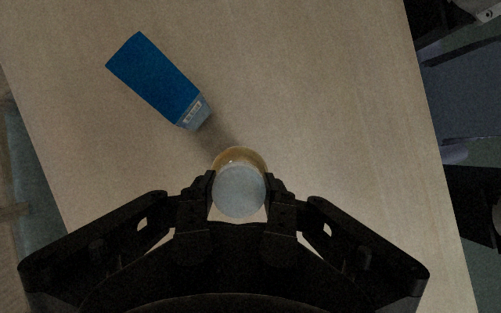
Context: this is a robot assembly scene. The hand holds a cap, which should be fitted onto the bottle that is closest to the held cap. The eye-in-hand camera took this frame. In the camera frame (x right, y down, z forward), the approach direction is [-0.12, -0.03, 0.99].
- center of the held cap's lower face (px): (239, 185)
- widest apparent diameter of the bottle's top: 42 px
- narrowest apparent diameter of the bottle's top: 41 px

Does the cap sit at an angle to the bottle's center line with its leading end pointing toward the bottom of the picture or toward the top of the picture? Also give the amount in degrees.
up, 7°
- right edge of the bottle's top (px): (263, 181)
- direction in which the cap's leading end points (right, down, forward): [-0.05, -0.16, 0.99]

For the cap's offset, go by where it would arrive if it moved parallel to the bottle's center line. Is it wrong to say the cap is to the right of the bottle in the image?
Yes

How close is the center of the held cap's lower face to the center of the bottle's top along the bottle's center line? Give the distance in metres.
Unclear when looking along the axis: roughly 0.0000 to 0.0180 m. A look from the side would help.

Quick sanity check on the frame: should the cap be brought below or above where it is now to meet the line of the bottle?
Above

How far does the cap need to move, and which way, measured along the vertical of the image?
1.5 mm toward the top
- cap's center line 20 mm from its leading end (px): (238, 193)
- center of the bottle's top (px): (243, 182)
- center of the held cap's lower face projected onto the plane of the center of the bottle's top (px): (238, 184)

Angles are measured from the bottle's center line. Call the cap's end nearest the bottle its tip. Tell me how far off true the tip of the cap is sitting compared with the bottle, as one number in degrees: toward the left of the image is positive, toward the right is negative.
-4°

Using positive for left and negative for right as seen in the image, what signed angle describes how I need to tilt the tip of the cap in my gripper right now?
4°
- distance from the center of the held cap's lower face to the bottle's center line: 0.0041 m
